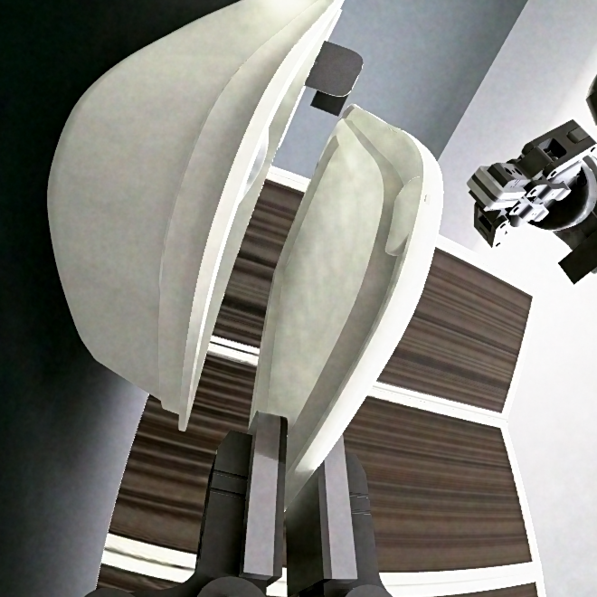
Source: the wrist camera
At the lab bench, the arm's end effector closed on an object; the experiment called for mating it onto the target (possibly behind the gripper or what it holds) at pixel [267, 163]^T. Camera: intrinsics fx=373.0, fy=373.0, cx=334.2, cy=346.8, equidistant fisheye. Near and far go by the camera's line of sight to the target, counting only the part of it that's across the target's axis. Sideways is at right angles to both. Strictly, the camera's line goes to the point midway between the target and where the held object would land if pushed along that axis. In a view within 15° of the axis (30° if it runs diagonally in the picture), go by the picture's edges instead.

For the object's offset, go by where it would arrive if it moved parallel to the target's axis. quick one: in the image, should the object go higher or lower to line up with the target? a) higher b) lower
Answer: a
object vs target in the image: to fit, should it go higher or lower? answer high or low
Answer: high
